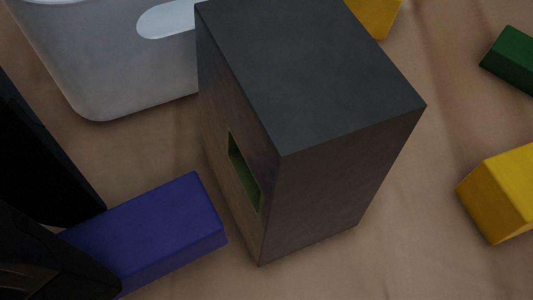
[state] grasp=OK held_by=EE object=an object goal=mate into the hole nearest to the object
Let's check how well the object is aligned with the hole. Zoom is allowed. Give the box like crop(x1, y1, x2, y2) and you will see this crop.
crop(80, 10, 370, 300)
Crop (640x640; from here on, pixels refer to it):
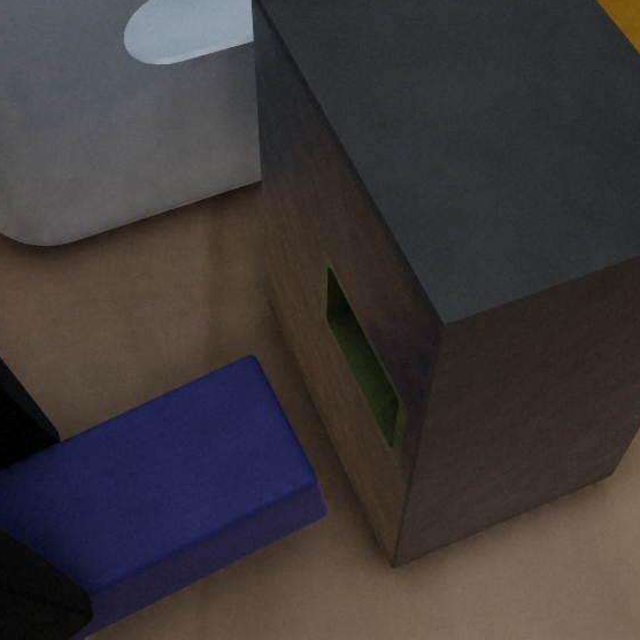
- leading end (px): (292, 432)
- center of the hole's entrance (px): (359, 357)
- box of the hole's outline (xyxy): [326, 263, 399, 450]
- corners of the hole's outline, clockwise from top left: (328, 263), (399, 401), (391, 450), (326, 319)
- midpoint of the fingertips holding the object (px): (61, 532)
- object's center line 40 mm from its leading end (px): (51, 549)
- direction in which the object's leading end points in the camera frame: [0.89, -0.42, 0.20]
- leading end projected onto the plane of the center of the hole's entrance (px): (362, 406)
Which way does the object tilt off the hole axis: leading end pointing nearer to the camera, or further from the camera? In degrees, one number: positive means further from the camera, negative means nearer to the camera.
-6.2
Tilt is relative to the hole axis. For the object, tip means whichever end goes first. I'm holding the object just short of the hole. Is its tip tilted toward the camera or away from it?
Toward the camera.
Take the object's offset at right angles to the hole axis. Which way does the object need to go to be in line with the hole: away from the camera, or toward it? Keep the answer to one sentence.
It needs to go toward the camera.
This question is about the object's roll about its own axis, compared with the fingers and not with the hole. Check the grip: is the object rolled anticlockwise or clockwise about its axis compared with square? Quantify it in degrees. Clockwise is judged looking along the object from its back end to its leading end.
clockwise, 8.5°
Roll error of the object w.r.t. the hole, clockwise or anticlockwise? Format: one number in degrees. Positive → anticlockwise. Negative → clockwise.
2.5
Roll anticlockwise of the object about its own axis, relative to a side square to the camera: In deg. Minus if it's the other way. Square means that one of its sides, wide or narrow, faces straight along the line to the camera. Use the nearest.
27.4
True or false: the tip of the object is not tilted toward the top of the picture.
False
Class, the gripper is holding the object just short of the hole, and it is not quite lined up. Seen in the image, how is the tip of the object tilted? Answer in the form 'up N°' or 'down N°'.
up 5.6°
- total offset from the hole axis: 12.1 mm
